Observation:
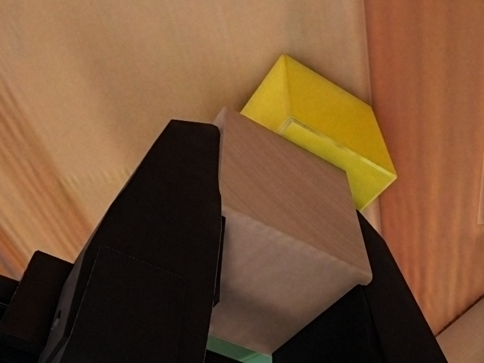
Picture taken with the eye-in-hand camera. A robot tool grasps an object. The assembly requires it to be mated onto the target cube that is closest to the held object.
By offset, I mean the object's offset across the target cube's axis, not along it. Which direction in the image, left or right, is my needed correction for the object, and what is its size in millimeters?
Right, 12.1 mm
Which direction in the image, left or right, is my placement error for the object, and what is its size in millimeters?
Left, 12.1 mm
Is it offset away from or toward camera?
Toward
